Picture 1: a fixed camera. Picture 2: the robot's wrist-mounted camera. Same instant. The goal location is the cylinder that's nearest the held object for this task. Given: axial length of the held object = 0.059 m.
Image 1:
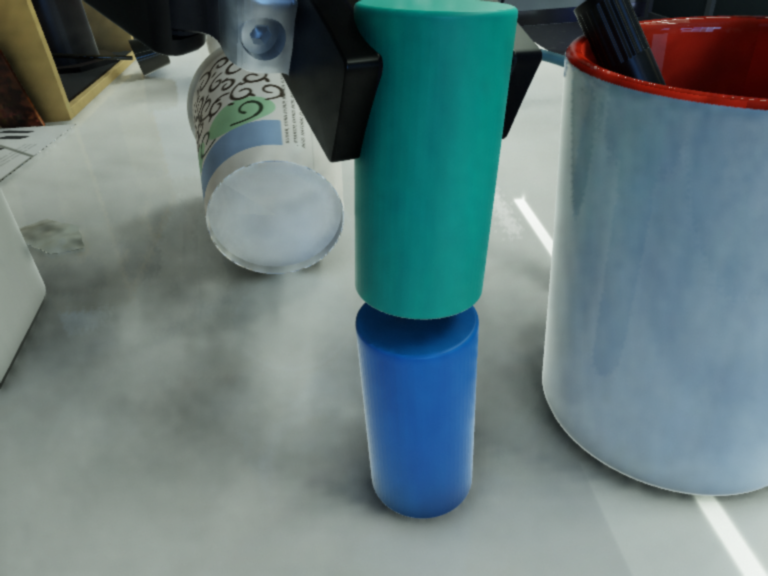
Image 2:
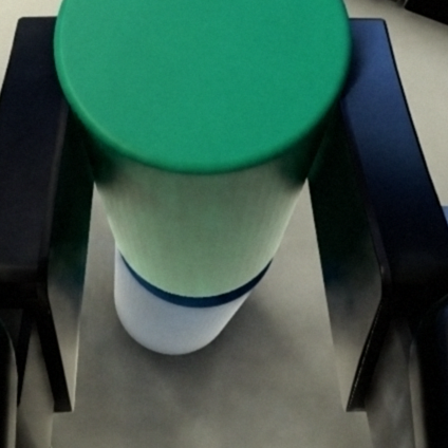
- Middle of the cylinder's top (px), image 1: (416, 316)
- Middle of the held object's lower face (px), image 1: (418, 285)
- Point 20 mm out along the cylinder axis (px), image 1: (414, 243)
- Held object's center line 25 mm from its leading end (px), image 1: (424, 183)
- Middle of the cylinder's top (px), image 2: (197, 224)
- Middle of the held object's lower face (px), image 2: (197, 212)
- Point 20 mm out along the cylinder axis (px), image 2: (210, 186)
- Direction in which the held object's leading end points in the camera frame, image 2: [0.03, 0.37, 0.93]
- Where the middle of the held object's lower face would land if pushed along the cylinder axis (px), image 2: (193, 226)
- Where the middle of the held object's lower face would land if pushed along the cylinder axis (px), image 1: (418, 314)
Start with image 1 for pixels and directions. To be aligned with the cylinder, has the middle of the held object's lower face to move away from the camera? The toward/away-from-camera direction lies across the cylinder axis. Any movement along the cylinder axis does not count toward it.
No
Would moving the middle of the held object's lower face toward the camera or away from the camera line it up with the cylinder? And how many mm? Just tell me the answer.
0.7 mm toward
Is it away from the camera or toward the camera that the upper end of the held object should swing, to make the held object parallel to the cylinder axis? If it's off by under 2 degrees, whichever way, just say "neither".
Toward
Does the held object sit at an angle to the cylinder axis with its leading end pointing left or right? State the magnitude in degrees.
4 degrees left
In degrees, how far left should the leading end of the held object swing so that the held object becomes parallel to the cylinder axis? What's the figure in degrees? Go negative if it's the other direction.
-4
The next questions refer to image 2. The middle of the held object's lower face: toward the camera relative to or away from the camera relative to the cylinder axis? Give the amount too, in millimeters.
0.5 mm toward
